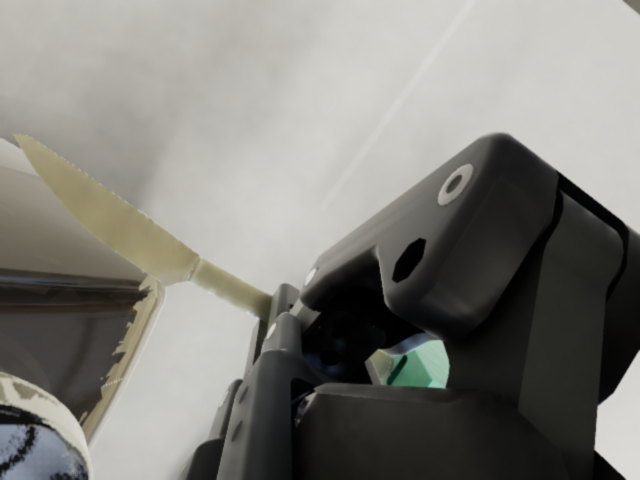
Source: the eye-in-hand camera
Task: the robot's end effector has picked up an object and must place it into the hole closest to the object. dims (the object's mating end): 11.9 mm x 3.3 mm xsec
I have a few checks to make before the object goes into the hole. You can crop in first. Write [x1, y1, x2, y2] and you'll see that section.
[340, 330, 440, 430]
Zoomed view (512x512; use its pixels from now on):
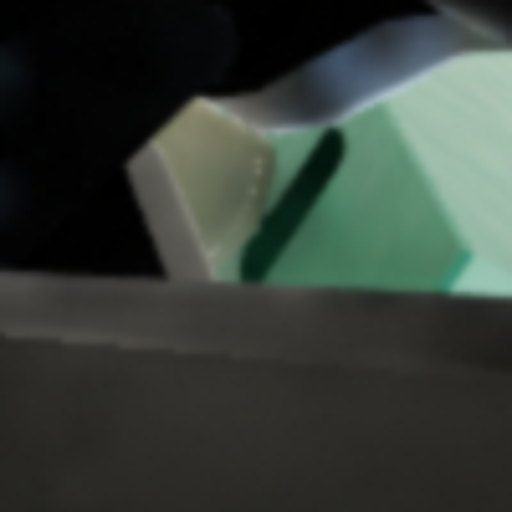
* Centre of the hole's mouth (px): (291, 208)
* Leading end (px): (256, 219)
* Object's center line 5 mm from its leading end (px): (202, 189)
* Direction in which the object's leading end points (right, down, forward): [0.83, 0.52, 0.20]
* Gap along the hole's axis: 1.3 mm
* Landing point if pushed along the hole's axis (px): (270, 227)
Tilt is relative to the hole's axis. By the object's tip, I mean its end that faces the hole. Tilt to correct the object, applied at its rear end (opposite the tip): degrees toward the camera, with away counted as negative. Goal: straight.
-6.6°
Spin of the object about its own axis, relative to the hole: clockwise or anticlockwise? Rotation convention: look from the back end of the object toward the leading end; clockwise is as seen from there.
Anticlockwise
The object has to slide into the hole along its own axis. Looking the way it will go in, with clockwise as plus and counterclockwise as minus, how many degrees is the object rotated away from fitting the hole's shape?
-12.1°
